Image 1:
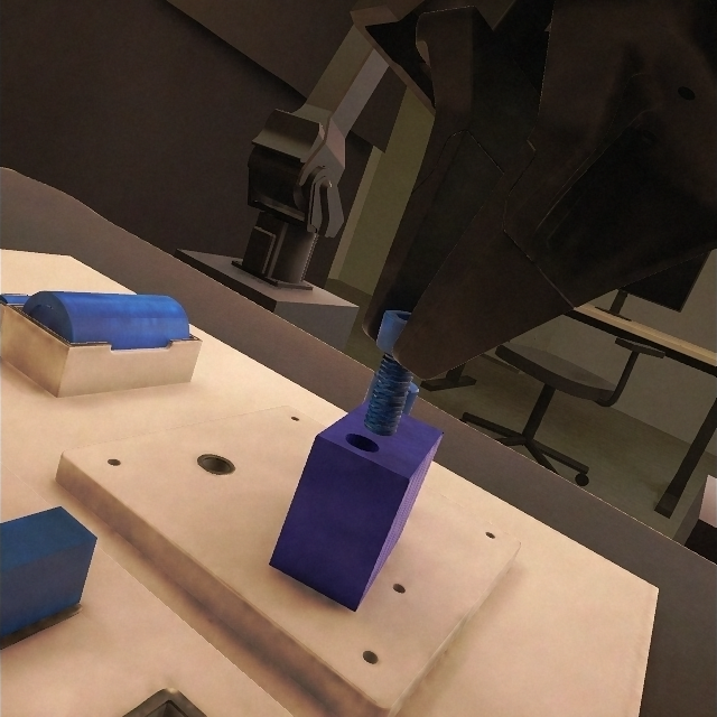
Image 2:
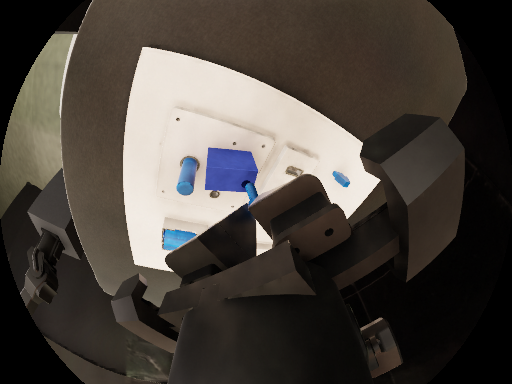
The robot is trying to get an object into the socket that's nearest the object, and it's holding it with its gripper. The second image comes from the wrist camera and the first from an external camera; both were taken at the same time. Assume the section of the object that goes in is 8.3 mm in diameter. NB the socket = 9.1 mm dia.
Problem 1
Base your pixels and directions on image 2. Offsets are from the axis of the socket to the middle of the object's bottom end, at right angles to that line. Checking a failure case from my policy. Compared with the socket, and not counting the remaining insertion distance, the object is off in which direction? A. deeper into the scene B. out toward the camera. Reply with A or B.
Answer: B

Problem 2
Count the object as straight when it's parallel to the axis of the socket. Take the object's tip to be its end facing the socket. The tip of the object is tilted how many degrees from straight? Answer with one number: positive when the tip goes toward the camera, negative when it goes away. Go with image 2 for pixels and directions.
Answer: +6°

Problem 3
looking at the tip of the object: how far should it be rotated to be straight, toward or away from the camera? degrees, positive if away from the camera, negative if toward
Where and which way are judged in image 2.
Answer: +6°

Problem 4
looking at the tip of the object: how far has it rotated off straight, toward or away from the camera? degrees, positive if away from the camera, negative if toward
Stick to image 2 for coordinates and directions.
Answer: -6°

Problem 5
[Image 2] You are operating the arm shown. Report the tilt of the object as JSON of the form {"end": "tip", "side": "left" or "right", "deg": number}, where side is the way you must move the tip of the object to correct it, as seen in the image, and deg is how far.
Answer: {"end": "tip", "side": "right", "deg": 3}

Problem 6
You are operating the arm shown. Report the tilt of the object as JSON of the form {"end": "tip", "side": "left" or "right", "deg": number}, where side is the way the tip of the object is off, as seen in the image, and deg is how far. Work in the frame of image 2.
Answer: {"end": "tip", "side": "left", "deg": 3}

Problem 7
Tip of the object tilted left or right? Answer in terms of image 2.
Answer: Left

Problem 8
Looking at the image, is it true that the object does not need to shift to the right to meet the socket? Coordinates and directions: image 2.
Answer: Yes

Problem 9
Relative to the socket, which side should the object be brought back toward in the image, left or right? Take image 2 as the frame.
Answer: Left

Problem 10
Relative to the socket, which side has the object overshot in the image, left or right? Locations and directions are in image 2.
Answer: Right
